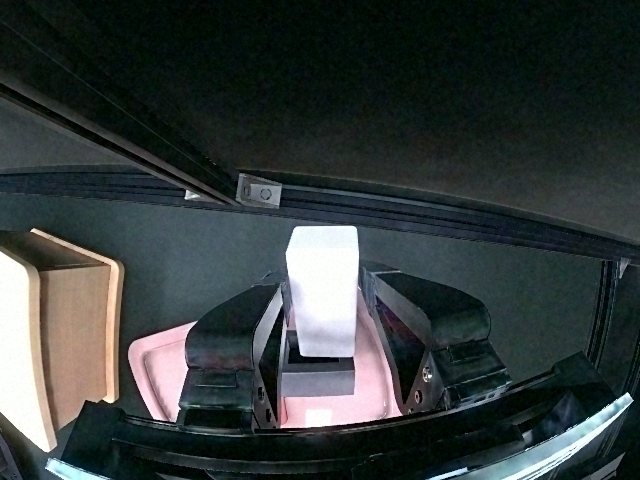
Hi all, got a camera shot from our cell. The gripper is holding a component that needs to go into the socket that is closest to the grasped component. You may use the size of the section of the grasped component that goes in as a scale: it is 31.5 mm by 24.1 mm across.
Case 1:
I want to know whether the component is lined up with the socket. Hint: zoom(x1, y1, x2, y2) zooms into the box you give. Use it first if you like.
zoom(220, 160, 460, 400)
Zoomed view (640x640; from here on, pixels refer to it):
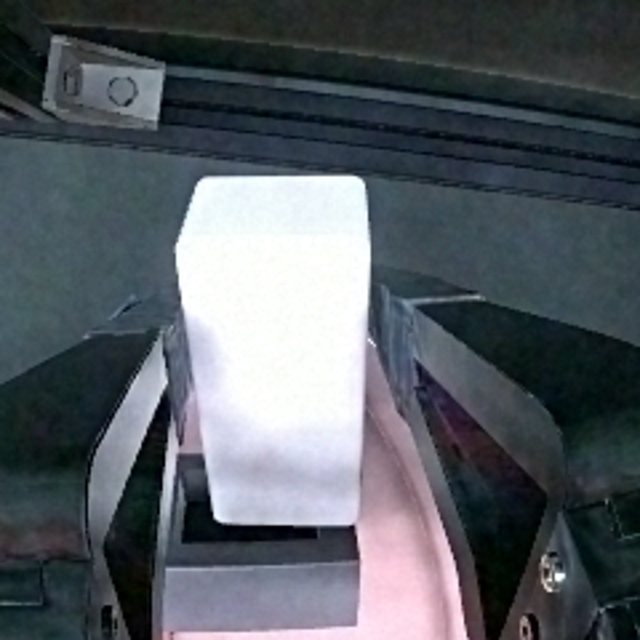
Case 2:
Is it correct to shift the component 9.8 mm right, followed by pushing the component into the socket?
No. That move goes the wrong way. Swing the component's tail end 7° farther from the camera, pivoting on its leading end. Twist it 5° counterclockwise, as seen from its tail end. Move the component 9.8 mm left. Then slide it straight in.
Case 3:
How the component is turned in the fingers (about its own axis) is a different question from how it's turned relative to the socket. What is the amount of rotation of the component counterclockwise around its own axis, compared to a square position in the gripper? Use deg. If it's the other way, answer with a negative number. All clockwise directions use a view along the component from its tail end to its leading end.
-8
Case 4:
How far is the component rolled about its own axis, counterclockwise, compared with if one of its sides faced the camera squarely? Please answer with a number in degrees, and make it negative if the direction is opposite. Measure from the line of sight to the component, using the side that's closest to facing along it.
-5
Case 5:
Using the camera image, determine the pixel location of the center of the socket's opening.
(246, 503)
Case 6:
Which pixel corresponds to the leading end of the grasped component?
(289, 486)
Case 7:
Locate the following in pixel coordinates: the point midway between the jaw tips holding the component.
(275, 287)
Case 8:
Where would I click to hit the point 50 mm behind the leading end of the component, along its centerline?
(280, 310)
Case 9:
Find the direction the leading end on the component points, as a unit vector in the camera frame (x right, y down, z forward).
[0.05, 0.87, 0.49]
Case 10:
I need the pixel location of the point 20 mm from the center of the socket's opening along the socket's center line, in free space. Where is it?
(241, 436)
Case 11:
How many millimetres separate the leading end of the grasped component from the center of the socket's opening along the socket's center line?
4.5 mm
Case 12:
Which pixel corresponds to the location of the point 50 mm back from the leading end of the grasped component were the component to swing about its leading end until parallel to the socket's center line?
(282, 292)
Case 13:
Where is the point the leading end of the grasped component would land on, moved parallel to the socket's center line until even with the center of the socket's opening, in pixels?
(289, 500)
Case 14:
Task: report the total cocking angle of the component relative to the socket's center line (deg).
7°
